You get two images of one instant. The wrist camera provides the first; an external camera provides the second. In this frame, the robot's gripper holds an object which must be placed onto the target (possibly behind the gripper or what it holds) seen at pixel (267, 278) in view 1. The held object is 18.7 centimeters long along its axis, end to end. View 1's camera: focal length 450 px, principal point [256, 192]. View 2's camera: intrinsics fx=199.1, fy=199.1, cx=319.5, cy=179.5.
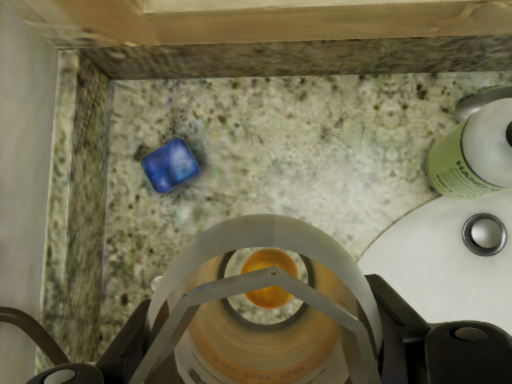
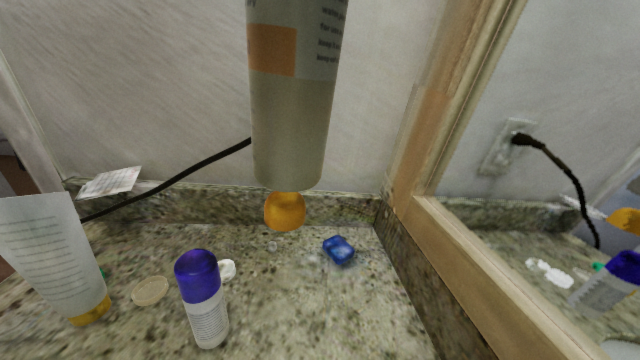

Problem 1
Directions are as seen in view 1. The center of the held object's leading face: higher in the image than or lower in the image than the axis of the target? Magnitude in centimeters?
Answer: lower, 0.06 cm
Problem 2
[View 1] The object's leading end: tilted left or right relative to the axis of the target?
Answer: left
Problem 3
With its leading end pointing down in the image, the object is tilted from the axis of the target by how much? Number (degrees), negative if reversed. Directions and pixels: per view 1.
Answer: -1
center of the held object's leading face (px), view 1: [266, 281]
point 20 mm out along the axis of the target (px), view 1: [265, 280]
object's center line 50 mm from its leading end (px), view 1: [265, 290]
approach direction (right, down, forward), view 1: [0.08, 0.13, 0.99]
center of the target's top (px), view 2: [287, 194]
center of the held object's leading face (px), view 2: [288, 174]
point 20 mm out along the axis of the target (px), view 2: [289, 173]
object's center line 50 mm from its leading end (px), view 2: [291, 109]
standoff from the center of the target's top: 1.87 cm
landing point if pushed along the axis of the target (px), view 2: [286, 194]
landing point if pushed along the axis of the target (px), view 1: [268, 279]
